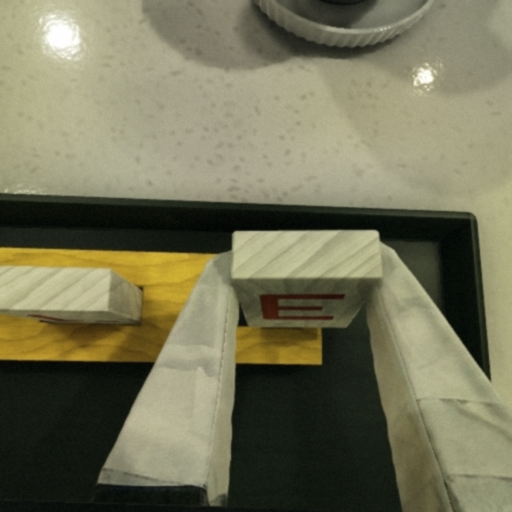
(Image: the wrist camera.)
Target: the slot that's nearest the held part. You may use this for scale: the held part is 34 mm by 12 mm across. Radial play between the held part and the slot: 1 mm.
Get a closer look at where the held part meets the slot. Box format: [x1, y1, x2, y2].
[150, 190, 420, 460]
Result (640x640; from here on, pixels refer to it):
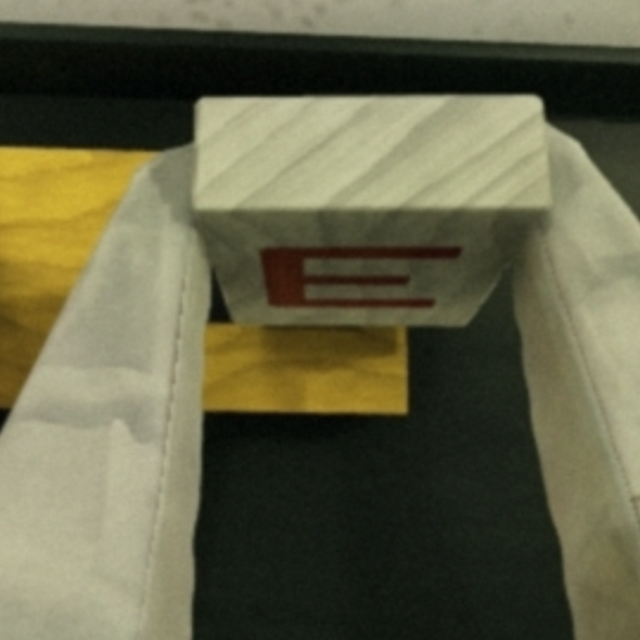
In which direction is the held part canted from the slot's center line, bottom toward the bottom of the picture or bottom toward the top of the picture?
Down
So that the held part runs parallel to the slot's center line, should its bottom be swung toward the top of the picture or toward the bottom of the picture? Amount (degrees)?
Up, 8.5°
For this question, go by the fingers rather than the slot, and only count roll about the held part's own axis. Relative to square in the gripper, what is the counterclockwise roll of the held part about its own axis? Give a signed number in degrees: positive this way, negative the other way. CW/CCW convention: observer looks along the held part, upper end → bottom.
0.0
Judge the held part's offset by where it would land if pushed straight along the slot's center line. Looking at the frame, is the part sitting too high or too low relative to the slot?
Too low
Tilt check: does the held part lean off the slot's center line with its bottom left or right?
Right
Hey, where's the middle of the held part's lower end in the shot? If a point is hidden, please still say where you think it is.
(349, 285)
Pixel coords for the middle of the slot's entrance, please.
(241, 279)
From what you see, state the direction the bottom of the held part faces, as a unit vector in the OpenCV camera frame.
[0.05, 0.35, 0.94]
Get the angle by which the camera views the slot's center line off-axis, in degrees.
6.1°
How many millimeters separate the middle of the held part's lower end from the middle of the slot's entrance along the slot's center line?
Can't tell exactly when looking along the axis: about 2 to 20 mm. A side view would settle it.
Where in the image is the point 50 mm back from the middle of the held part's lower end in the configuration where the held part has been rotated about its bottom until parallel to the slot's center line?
(428, 243)
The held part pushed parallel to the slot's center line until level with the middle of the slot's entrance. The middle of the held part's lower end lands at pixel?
(337, 291)
